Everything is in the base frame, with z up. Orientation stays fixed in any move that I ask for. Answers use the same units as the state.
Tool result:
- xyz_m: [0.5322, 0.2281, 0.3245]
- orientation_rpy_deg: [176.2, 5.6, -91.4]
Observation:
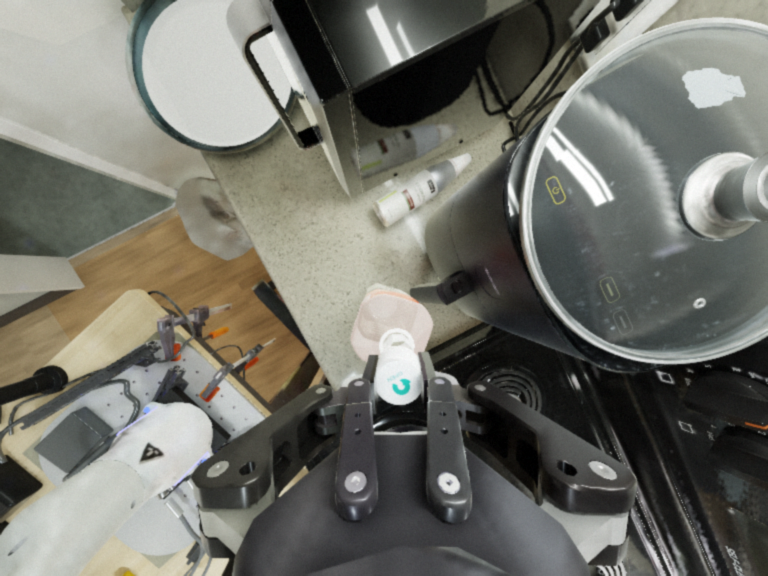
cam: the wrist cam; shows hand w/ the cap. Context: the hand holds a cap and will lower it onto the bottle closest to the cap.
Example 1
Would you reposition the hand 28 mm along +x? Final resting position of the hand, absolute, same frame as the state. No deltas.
[0.5602, 0.2281, 0.3245]
